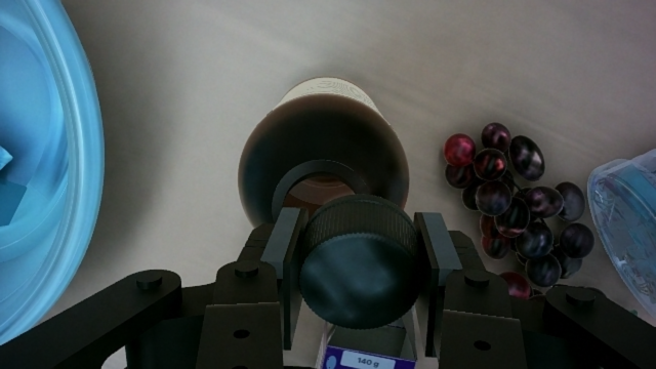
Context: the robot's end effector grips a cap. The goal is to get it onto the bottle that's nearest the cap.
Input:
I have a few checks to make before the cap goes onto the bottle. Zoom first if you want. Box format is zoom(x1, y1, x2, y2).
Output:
zoom(200, 99, 470, 369)
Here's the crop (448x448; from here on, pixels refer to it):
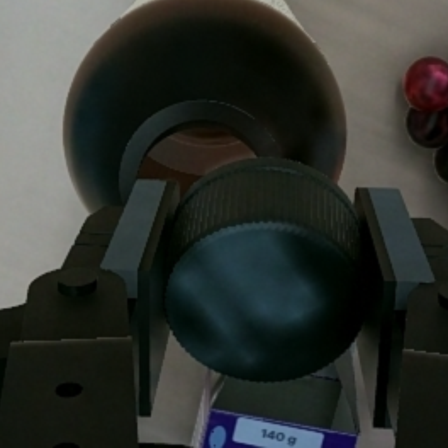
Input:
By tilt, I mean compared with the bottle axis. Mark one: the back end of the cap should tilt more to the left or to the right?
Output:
right
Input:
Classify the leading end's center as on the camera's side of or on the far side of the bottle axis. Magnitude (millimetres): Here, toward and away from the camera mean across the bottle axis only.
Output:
0.7 mm to the far side
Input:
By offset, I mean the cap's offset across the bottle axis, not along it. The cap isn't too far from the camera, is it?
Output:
Yes, it is.
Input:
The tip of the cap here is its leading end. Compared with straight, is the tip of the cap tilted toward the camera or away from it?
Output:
The tip is tilted 13° toward the camera.
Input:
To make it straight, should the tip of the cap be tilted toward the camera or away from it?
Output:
The tip should be tilted 13° away from the camera.
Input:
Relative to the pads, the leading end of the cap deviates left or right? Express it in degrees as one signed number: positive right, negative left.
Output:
0
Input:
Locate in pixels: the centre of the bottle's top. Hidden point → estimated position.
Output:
(201, 182)
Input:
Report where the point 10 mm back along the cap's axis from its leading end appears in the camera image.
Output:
(264, 277)
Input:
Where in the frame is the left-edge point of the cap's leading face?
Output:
(170, 240)
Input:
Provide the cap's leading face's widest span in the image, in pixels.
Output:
191
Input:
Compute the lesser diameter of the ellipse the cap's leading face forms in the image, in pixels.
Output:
160
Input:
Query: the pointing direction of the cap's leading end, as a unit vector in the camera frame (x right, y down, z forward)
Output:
[0.06, -0.47, 0.88]
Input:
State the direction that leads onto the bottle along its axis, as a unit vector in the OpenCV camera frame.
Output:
[0.01, -0.25, 0.97]
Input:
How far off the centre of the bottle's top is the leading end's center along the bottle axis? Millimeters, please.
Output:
30.9 mm
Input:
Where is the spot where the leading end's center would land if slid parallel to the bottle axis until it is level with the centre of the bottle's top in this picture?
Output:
(257, 183)
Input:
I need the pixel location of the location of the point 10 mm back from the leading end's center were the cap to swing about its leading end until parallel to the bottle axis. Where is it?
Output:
(268, 263)
